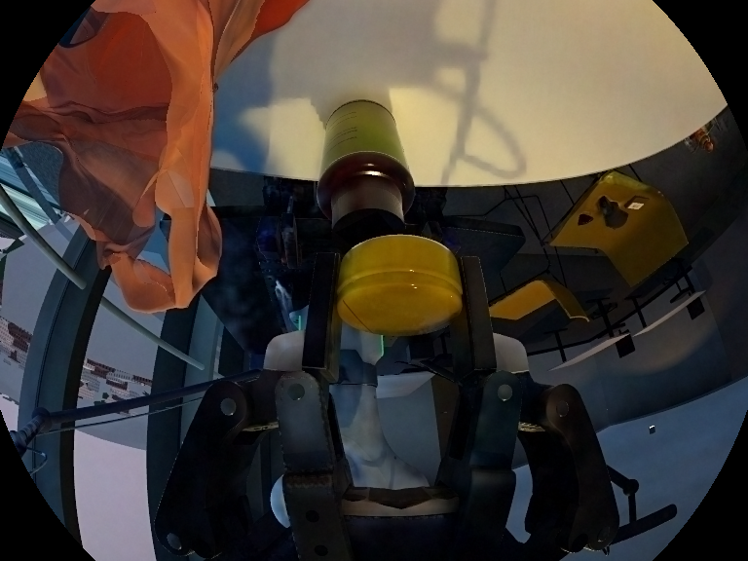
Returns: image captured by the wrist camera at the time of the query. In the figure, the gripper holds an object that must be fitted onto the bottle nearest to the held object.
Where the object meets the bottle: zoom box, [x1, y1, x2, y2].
[300, 60, 540, 300]
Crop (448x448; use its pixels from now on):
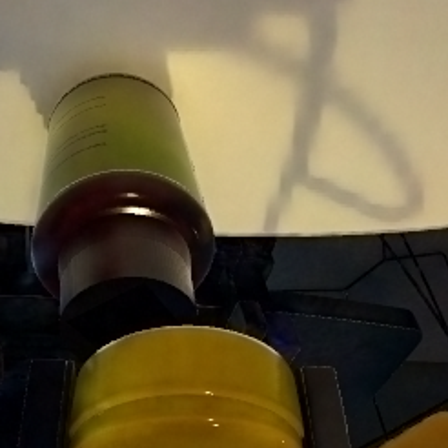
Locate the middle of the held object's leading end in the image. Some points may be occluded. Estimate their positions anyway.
(185, 397)
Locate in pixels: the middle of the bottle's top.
(129, 327)
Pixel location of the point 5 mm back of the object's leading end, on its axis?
(185, 421)
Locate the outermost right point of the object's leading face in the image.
(293, 396)
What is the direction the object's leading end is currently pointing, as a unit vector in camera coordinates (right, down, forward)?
[0.04, -0.86, 0.51]
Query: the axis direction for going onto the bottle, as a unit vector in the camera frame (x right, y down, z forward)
[-0.07, -0.85, 0.53]
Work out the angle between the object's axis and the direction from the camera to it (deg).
57°
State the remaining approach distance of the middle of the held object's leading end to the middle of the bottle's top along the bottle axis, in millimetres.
29 mm
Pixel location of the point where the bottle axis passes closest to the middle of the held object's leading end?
(137, 434)
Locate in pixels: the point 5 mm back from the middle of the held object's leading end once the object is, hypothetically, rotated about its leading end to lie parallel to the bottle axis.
(188, 420)
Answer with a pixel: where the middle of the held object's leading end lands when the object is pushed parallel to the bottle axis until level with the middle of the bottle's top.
(169, 286)
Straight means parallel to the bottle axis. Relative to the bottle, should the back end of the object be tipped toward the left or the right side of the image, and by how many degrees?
Toward the right side, 6 degrees
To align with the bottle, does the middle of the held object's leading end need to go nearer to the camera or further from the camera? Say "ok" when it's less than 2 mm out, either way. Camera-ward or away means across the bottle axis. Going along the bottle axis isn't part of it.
further
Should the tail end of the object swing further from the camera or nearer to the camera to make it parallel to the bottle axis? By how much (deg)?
nearer, 1°
